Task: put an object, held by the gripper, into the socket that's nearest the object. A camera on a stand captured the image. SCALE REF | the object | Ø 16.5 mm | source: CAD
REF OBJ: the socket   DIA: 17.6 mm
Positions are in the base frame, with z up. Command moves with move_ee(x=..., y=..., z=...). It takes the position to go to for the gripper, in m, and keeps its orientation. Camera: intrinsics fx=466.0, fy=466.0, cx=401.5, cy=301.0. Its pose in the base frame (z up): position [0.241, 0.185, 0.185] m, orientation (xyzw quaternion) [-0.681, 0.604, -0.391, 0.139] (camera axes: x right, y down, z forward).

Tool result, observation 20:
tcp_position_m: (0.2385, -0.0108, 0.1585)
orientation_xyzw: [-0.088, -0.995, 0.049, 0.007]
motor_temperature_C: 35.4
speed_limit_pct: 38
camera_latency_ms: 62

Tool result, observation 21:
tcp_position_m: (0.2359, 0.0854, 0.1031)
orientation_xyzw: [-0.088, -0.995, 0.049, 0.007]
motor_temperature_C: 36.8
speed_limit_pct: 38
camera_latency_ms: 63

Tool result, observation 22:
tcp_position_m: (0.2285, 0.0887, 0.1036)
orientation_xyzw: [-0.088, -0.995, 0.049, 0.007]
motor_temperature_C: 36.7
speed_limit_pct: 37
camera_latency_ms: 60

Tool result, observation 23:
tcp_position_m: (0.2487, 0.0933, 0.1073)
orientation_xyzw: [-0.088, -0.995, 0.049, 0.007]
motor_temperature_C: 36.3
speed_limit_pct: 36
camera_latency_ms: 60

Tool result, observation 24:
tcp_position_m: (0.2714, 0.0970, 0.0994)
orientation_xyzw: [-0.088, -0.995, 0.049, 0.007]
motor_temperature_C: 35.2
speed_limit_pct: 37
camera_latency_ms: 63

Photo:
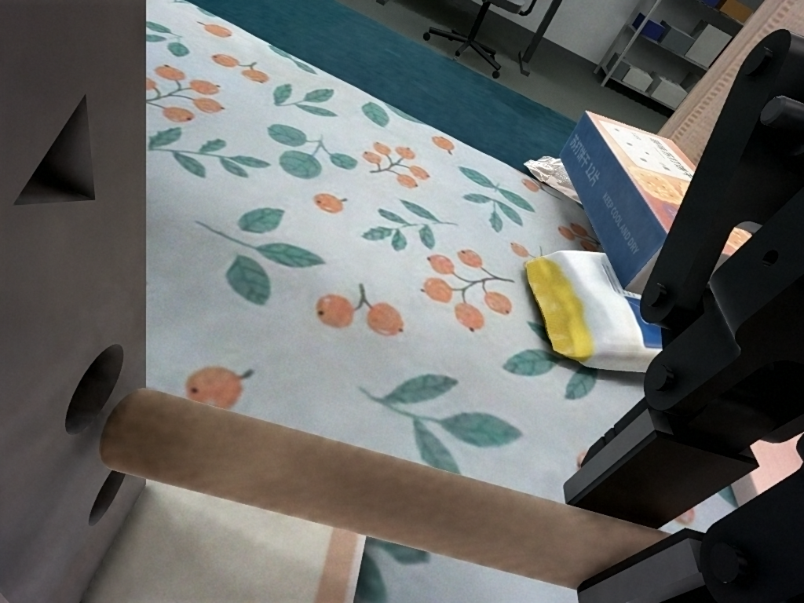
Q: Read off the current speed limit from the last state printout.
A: 37%
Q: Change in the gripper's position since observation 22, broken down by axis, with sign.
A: (0.0429, 0.0083, -0.0042)
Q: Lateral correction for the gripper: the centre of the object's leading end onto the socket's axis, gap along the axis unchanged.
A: move_ee(x=0.2720, y=0.0969, z=0.1097)
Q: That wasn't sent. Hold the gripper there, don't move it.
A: move_ee(x=0.2714, y=0.0970, z=0.0994)
